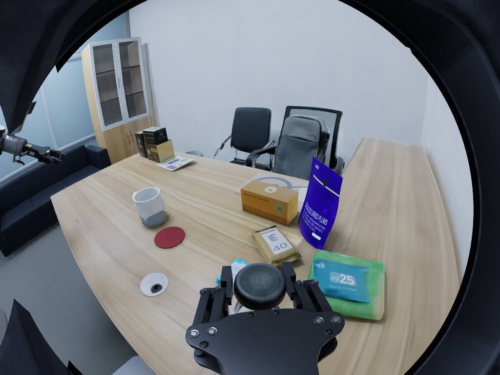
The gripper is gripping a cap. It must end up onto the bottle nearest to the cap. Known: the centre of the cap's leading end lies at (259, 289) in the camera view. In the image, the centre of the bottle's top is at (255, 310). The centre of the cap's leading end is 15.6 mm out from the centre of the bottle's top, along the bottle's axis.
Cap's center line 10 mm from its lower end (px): (260, 282)
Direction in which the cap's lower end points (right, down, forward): [-0.01, 0.88, 0.48]
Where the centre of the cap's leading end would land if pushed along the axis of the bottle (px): (260, 299)
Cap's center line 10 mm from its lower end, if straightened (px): (259, 282)
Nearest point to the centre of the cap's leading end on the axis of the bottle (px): (254, 300)
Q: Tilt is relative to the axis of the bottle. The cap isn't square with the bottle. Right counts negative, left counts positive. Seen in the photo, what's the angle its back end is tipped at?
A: -4°
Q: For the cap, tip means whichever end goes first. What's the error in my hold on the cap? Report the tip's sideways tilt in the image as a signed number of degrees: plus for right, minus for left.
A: -4°
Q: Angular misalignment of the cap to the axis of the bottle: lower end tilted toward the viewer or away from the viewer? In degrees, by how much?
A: 0 deg
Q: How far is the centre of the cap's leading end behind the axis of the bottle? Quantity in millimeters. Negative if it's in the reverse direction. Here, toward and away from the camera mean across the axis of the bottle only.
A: +10.3
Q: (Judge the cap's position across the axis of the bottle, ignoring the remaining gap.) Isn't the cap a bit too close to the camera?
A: No
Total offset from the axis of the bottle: 11.6 mm
